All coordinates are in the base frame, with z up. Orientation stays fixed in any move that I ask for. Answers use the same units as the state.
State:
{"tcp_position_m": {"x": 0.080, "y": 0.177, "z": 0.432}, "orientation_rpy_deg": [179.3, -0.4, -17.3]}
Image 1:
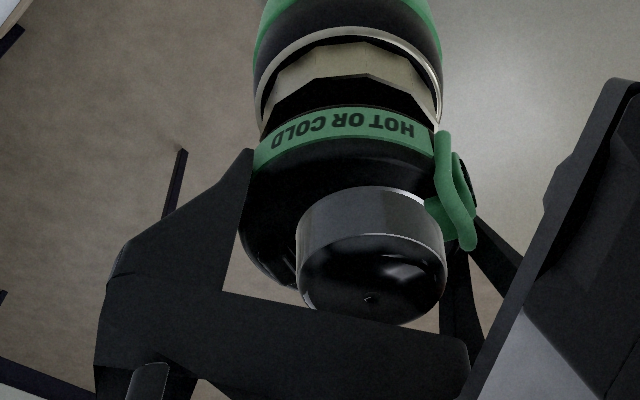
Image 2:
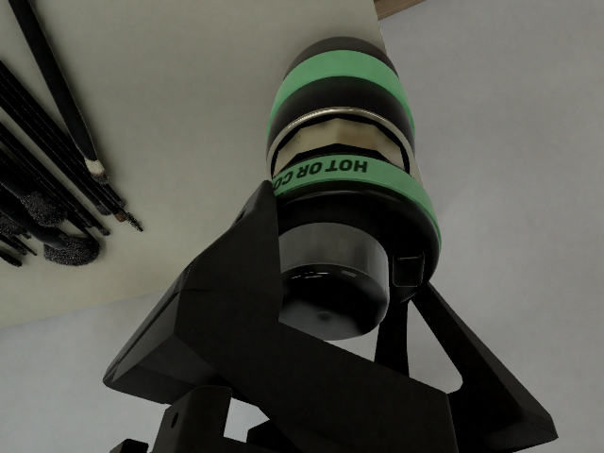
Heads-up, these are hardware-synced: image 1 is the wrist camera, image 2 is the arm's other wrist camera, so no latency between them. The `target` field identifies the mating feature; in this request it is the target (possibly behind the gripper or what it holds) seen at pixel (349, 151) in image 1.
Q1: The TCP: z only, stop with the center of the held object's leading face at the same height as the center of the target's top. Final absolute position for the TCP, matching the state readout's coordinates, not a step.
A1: {"x": 0.080, "y": 0.177, "z": 0.416}
